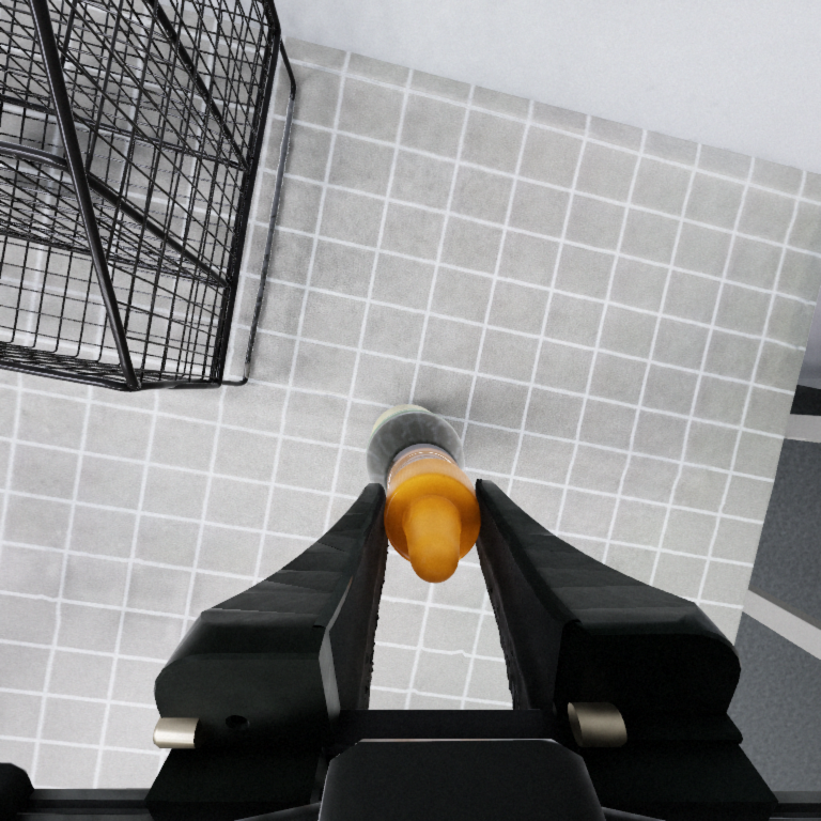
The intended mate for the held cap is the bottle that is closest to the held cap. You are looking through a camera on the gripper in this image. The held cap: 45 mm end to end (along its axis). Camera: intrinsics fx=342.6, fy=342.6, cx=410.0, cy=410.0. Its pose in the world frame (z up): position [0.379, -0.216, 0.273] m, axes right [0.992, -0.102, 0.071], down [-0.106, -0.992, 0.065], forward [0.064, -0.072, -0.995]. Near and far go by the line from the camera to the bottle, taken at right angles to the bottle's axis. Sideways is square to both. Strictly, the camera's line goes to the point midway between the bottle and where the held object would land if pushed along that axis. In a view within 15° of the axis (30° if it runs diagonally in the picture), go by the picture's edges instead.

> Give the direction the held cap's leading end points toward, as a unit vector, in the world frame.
[0.11, -0.01, -0.99]

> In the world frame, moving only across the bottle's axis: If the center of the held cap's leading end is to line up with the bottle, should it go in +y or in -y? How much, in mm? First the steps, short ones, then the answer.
Move right ≈ 0.3 mm, along [0.96, 0.27, 0.00]
Move away from the camera ≈ 0.5 mm, along [0.27, -0.96, 0.00]
y: 0.3 × 0.27 + 0.5 × -0.96 = -0.4 mm
Final answer: -y, 0.4 mm

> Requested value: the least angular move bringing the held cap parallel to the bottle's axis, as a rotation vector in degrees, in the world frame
[0, 6, 0]

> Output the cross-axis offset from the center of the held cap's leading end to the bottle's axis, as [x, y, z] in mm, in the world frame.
[0.4, -0.4, 0.0]

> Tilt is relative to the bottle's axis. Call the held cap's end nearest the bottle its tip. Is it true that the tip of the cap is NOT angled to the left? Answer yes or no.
yes

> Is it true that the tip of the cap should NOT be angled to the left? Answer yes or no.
no

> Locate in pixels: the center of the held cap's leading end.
[431, 501]

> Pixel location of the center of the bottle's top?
[426, 488]

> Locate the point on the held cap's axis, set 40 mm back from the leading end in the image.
[434, 557]

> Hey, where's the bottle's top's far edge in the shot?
[438, 517]

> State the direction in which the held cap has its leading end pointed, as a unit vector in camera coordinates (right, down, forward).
[0.04, -0.07, 1.00]

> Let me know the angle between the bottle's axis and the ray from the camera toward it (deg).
18°

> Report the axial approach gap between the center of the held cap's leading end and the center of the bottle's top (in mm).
17.5 mm

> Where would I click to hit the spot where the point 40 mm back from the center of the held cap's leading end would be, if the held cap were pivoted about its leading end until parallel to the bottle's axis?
[452, 556]

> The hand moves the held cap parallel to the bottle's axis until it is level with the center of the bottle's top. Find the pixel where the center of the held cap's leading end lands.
[425, 487]

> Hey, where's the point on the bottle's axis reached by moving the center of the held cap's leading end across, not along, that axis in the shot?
[432, 502]

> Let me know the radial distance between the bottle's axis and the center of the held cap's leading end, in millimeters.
0.6 mm
